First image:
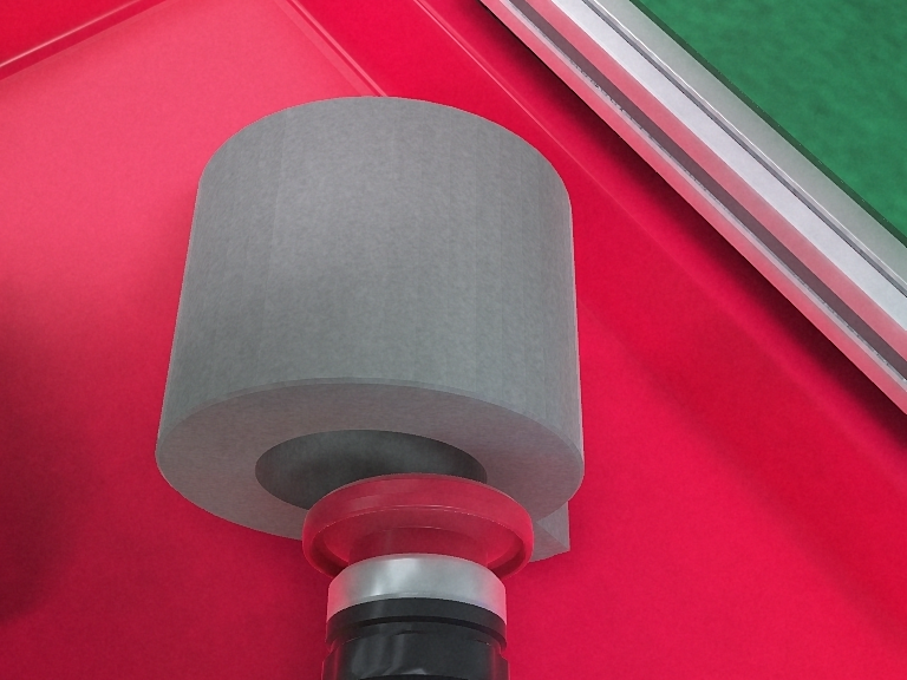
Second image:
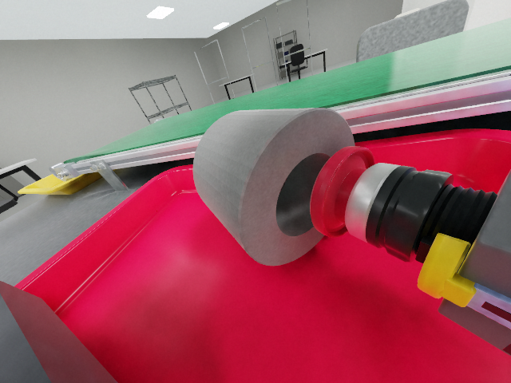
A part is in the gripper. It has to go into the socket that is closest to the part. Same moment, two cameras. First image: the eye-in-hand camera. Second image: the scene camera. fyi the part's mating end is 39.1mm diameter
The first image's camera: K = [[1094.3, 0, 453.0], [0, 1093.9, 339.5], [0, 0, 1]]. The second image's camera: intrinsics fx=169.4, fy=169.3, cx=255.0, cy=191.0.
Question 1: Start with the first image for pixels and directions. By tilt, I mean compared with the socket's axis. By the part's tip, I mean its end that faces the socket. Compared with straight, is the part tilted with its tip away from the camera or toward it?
It's tilted with its tip away from the camera.
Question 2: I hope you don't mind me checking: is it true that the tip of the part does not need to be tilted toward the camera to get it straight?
No
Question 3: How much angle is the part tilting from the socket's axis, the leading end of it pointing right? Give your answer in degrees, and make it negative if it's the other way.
-1
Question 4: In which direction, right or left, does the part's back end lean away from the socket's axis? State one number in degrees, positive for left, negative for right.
-1
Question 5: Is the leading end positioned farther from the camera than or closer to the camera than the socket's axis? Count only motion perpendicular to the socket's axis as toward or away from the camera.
closer
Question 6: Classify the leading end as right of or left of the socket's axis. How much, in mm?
right, 8.5 mm
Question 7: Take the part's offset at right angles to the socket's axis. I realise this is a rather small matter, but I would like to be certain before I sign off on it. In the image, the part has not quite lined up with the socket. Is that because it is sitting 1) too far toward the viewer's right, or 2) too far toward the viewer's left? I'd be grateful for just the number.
1
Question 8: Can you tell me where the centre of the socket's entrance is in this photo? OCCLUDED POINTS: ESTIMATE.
(371, 478)
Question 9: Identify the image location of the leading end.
(418, 510)
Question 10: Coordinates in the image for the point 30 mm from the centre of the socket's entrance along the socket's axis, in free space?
(362, 649)
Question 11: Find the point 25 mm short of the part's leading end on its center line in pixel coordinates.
(416, 654)
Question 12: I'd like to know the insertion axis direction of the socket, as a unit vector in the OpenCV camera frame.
[0.01, -0.87, 0.50]
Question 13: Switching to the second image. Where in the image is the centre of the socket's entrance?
(309, 197)
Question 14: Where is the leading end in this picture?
(333, 190)
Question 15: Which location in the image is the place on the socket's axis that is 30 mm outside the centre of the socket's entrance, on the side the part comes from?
(382, 231)
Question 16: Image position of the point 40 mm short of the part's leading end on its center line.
(472, 233)
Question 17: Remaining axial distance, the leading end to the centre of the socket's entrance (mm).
6.4 mm
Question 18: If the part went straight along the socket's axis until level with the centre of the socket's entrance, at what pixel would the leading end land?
(321, 185)
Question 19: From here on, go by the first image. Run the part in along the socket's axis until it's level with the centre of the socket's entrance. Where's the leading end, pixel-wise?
(419, 476)
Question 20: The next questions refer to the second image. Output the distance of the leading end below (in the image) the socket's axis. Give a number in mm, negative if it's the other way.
-7.2
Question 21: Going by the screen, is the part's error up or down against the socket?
The error is up on the screen.
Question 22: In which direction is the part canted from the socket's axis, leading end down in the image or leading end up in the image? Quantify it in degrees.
down, 3°
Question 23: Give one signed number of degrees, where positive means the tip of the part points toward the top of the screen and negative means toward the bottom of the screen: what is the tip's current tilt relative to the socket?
-3
